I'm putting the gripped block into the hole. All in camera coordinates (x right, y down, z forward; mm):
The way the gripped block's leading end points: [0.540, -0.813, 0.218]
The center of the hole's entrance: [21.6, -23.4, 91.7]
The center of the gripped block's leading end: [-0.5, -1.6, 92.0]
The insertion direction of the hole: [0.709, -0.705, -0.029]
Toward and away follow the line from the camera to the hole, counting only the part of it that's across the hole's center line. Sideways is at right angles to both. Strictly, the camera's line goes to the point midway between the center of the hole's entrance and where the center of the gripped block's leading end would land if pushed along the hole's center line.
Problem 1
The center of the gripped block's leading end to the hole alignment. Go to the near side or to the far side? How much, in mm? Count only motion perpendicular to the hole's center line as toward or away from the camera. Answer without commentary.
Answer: Far side, 1 mm
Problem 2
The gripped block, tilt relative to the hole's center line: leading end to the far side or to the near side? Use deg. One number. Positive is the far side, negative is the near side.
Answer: 14.7
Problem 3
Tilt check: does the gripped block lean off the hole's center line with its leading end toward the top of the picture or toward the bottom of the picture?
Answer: Up
